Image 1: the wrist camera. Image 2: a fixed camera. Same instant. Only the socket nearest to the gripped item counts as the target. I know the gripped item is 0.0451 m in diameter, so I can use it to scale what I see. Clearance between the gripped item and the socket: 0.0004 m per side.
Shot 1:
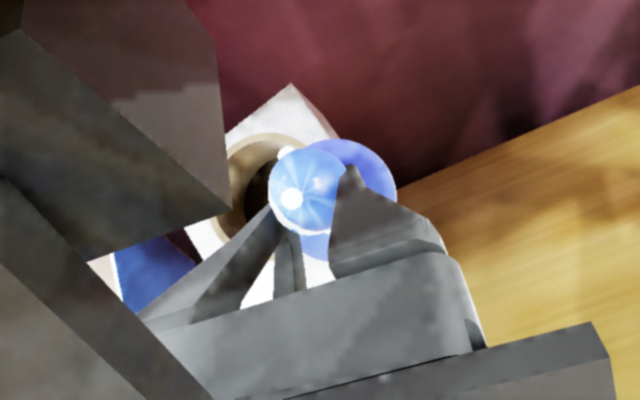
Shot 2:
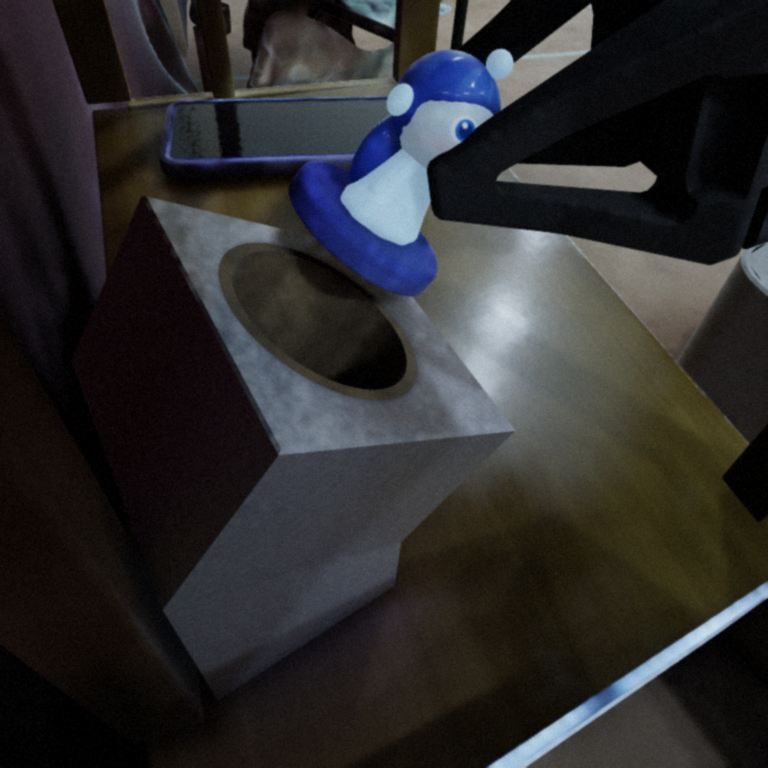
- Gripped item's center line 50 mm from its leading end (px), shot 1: (296, 196)
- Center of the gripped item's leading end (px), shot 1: (336, 200)
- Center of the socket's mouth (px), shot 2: (325, 316)
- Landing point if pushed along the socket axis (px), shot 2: (342, 263)
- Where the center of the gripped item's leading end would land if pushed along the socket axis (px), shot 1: (341, 202)
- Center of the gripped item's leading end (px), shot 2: (359, 237)

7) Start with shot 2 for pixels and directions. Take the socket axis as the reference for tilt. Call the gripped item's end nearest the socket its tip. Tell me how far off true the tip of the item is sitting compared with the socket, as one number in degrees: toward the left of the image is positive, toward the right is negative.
4°

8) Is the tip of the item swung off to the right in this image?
No.
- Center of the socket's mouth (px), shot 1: (265, 196)
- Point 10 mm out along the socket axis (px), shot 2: (347, 283)

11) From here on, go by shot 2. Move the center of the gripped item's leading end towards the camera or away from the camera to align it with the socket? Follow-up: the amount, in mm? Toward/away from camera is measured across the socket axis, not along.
Towards, 31.6 mm

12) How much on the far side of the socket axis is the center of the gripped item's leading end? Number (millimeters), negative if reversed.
31.6
